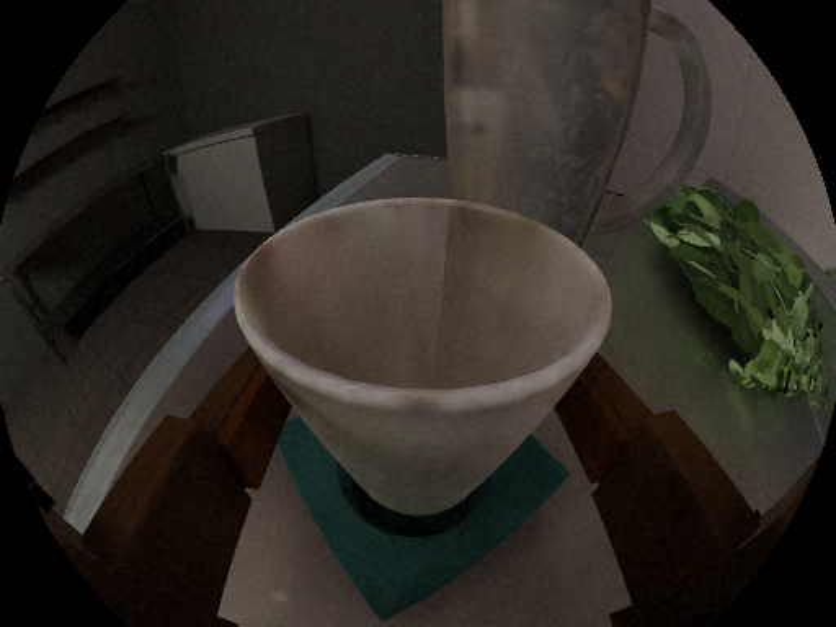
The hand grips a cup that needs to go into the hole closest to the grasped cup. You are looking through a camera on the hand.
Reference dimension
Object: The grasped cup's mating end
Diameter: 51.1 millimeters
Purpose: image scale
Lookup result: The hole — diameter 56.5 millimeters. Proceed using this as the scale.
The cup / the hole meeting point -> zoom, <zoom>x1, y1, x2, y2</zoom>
<zoom>150, 30, 670, 550</zoom>
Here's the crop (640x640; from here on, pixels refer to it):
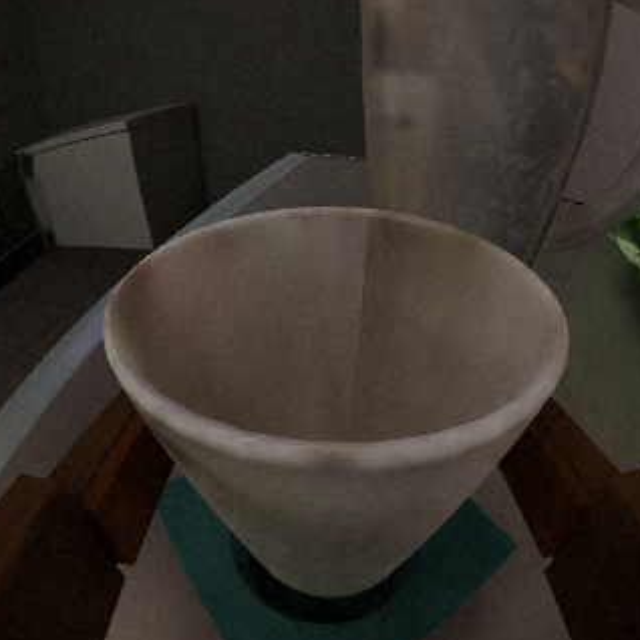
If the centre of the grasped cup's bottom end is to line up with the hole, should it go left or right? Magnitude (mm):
Left, 2 mm
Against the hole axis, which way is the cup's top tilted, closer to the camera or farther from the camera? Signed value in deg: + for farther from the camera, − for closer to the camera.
+6
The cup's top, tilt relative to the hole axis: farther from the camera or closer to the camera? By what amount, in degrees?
Farther, 6 degrees
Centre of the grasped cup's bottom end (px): [330, 524]
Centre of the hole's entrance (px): [324, 529]
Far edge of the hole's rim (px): [327, 448]
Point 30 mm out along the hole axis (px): [325, 489]
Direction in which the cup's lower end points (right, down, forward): [-0.01, 0.79, 0.61]
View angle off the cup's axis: 25 degrees
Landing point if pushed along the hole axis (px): [330, 529]
